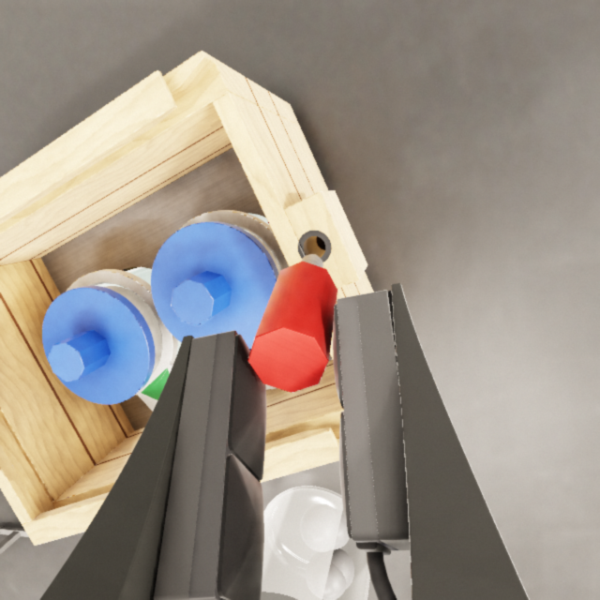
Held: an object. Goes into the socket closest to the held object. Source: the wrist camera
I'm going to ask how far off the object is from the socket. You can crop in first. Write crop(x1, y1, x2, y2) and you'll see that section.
crop(260, 200, 380, 320)
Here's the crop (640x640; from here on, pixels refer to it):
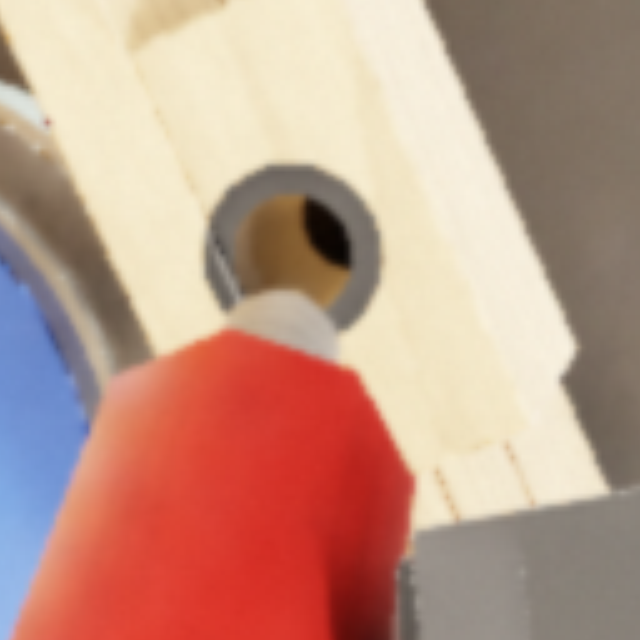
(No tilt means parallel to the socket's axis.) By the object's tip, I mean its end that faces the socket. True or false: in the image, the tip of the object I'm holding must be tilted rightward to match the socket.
True
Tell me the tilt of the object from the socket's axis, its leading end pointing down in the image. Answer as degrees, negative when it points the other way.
-15
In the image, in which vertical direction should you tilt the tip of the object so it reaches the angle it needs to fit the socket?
Down
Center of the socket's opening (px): (291, 255)
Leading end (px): (287, 314)
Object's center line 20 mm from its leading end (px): (239, 502)
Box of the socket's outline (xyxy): [232, 194, 351, 316]
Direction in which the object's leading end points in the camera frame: [0.13, -0.49, 0.86]
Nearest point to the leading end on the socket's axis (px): (202, 311)
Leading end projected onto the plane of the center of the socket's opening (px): (365, 257)
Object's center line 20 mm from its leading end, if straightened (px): (186, 388)
